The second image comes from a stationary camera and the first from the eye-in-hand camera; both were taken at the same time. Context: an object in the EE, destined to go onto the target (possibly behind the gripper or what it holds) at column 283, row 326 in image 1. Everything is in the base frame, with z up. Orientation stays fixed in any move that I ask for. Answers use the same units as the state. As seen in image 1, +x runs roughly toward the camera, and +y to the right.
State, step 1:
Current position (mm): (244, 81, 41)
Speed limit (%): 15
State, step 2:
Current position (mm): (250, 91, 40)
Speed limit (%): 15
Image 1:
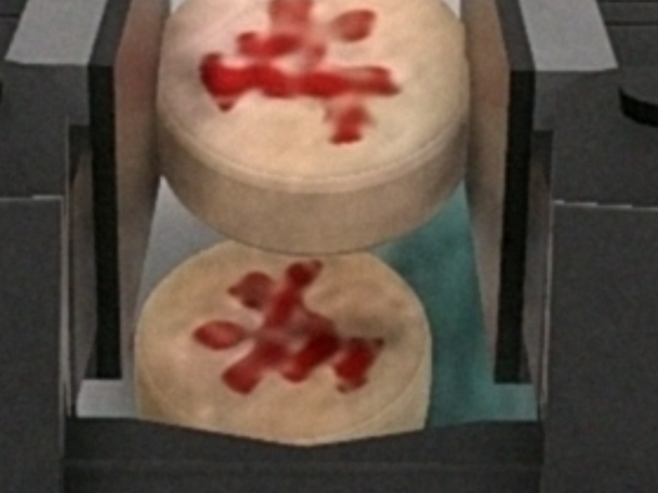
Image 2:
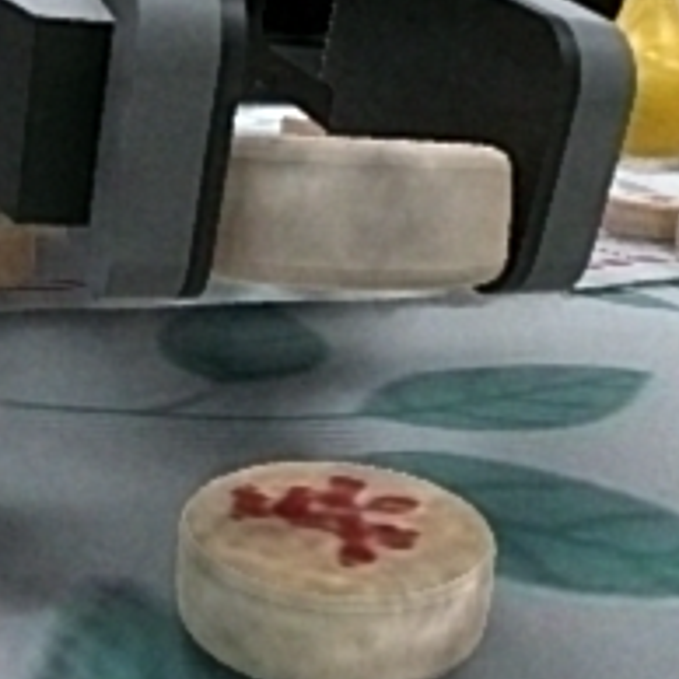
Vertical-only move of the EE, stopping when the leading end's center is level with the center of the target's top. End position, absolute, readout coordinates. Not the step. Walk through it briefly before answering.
Now at (250, 91, 40)
Move by (0, 0, -20)
x: 250 + 0 = 250
y: 91 + 0 = 91
z: 40 - 20 = 20
Answer: (250, 91, 20)

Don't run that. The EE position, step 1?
(244, 81, 41)
